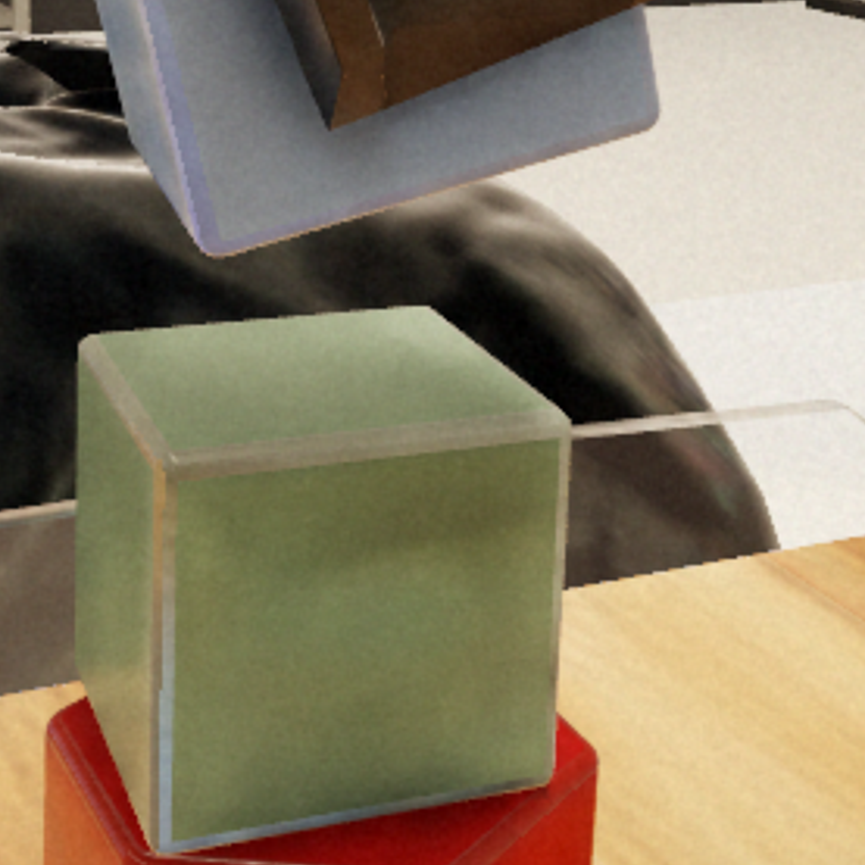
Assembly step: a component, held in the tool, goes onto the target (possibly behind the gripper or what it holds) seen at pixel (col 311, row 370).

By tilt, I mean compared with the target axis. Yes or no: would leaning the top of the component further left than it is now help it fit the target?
no
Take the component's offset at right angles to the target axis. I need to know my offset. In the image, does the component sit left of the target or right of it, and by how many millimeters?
Right of it, 4.5 mm
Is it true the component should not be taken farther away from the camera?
No
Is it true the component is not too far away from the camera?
Yes
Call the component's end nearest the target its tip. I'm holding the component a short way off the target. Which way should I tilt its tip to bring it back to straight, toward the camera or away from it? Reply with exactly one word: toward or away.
toward
